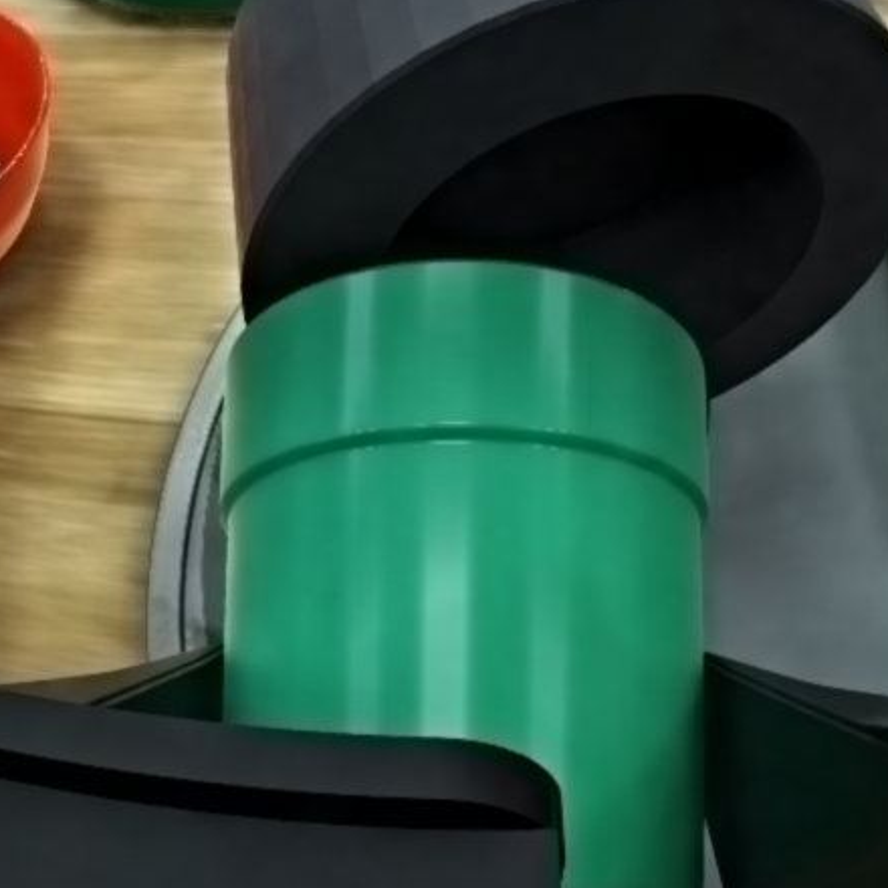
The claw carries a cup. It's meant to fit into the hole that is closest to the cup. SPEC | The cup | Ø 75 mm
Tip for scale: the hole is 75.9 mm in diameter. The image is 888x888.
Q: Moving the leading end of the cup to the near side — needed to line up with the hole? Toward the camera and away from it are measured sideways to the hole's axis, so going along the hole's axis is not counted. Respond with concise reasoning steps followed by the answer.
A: Leading end at [464, 398], hole at [608, 268]
Gap along the axis ≈ 13.3 mm
Pushed straight in, it lands at [448, 332]
Its miss has a component of 14.5 px to the far side
Scale that way ≈ 3.49 px/mm
Offset = 14.5 / 3.49 = 4.2 mm
Answer: yes
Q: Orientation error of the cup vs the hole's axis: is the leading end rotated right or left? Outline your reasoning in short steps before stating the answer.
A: Leading end at [464, 398]
50 mm back along its center line: [462, 702]
If it were straight, that would be at [539, 692]
The difference has a component of 76.7 px left
At about 7.44 px/mm, that's 76.7 / 7.44 = 10.3 mm
Its tail end leans asin(10.3 / 50) = 12° that way, so its leading end points right
Answer: right
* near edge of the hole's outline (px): [575, 110]
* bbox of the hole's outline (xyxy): [375, 95, 823, 399]
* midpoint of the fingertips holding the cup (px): [455, 680]
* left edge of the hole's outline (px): [383, 335]
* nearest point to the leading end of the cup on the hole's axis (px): [632, 332]
